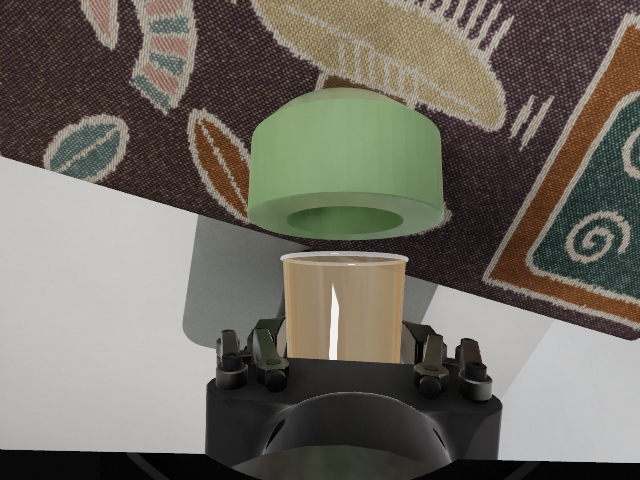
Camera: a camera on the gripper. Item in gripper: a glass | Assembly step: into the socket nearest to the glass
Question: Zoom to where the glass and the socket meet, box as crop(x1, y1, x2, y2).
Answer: crop(210, 130, 500, 420)
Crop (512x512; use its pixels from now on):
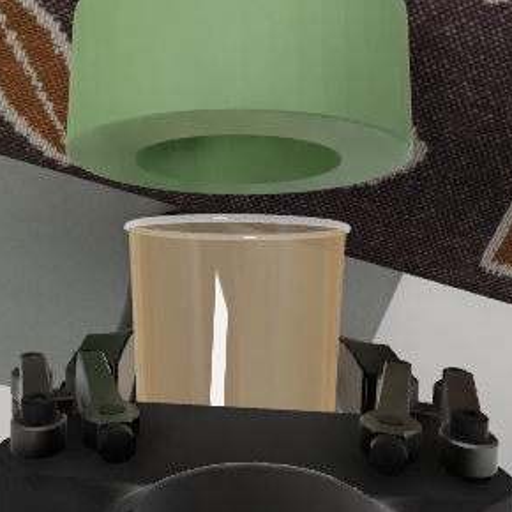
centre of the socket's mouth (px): (236, 163)
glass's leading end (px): (236, 225)
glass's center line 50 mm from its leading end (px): (234, 385)
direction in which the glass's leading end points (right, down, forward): [0.02, -0.99, 0.14]
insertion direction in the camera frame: [0.02, -0.98, 0.19]
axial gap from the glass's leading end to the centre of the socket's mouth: 26.4 mm
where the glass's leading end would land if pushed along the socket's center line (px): (236, 146)
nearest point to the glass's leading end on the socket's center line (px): (236, 235)
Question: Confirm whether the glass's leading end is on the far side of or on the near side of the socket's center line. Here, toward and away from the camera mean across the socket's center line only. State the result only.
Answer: near side
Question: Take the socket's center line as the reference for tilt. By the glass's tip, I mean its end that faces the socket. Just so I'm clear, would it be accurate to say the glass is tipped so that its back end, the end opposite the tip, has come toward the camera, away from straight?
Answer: No
